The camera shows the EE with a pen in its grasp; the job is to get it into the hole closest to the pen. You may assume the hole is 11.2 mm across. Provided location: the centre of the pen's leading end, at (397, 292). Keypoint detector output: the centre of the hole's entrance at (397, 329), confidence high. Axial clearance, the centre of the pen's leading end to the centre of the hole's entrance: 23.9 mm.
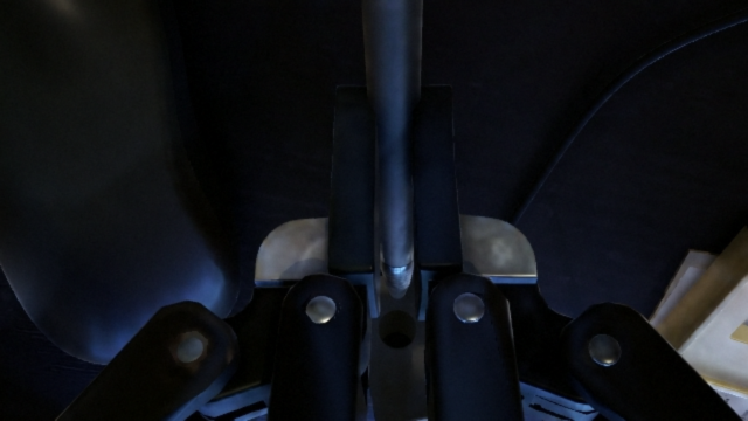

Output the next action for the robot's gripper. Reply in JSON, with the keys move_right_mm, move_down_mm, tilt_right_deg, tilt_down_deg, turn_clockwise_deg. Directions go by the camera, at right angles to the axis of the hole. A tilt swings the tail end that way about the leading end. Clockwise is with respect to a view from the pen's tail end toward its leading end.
{"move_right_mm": 0.0, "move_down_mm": 4.7, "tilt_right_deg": 1, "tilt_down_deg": 12, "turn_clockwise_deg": 0}
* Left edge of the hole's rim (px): (378, 329)
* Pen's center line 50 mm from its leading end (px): (395, 180)
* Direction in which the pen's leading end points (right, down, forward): [0.04, 0.55, 0.83]
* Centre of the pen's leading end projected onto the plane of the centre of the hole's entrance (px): (397, 313)
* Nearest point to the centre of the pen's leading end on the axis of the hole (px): (398, 309)
